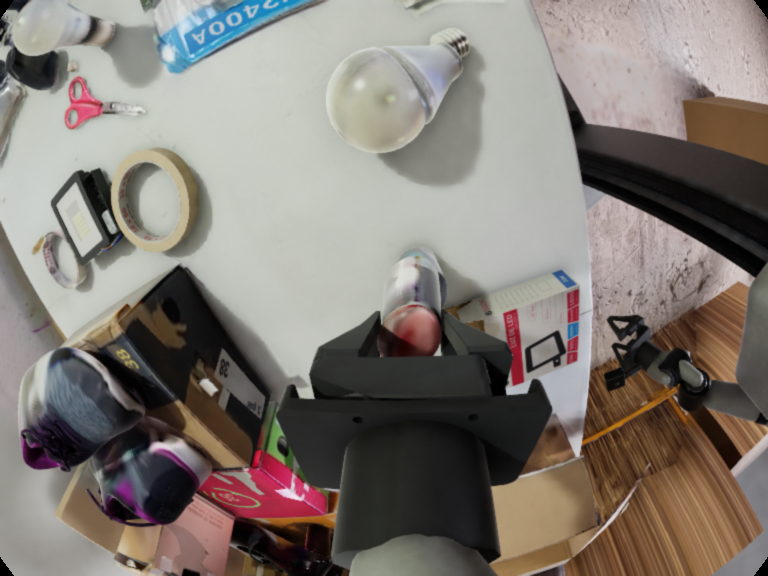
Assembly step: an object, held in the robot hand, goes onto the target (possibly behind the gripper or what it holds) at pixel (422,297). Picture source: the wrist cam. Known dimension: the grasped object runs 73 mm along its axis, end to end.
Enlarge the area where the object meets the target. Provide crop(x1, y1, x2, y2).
crop(300, 190, 500, 390)
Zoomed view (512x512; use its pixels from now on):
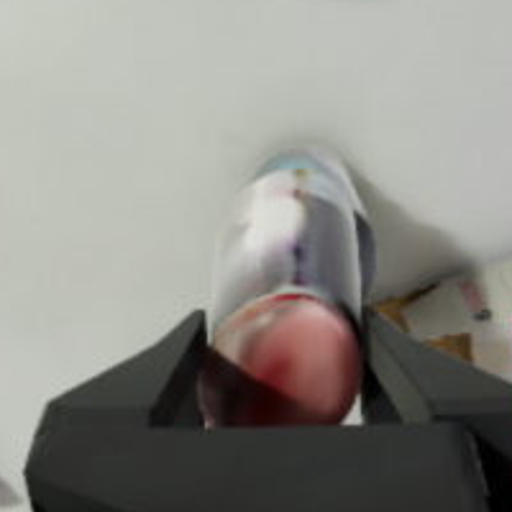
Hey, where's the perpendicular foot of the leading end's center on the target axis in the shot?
x=314, y=281
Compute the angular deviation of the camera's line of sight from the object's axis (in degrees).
27.2 degrees
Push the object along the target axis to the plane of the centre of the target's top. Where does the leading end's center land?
x=284, y=241
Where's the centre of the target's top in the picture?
x=313, y=275
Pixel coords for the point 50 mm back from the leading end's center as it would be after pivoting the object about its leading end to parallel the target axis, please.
x=306, y=346
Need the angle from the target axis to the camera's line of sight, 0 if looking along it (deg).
31.9 degrees
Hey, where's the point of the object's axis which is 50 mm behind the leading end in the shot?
x=285, y=342
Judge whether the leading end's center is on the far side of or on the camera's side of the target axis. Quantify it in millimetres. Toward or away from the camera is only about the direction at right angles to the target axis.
camera's side, 14.0 mm
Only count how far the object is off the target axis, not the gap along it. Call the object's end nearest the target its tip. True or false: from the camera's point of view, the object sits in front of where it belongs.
True
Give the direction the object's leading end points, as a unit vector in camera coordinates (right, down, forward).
[0.07, -0.46, 0.88]
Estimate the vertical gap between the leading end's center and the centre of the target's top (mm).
3.0 mm
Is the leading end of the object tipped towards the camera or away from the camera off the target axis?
away
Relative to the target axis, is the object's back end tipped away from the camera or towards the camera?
towards
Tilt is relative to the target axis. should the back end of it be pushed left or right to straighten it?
right
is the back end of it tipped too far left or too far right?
left
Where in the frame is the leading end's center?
x=285, y=246
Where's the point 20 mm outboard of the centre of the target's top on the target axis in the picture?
x=322, y=312
